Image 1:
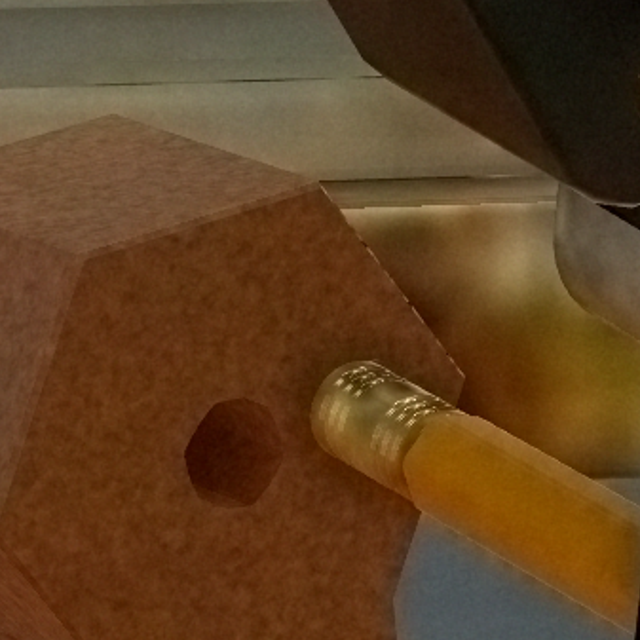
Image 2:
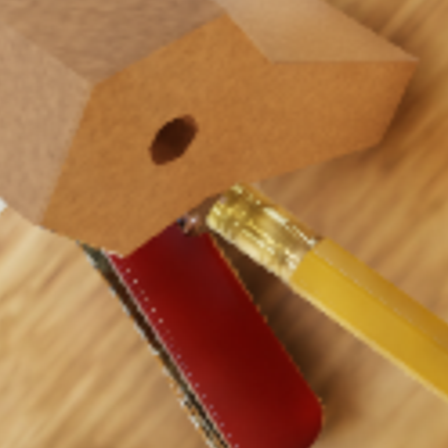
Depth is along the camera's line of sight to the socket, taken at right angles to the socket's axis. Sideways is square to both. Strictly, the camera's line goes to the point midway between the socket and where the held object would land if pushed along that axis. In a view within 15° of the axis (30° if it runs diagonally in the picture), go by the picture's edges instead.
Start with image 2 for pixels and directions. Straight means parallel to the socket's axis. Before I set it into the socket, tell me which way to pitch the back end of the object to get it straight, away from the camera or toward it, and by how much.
Toward the camera by 5.6°
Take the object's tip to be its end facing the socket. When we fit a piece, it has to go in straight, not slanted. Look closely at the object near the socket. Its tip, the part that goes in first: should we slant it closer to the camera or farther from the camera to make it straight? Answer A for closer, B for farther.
B
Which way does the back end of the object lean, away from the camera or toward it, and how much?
Away from the camera, 5.6 degrees.
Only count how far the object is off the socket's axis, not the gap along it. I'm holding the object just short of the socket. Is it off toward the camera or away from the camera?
It's off toward the camera.
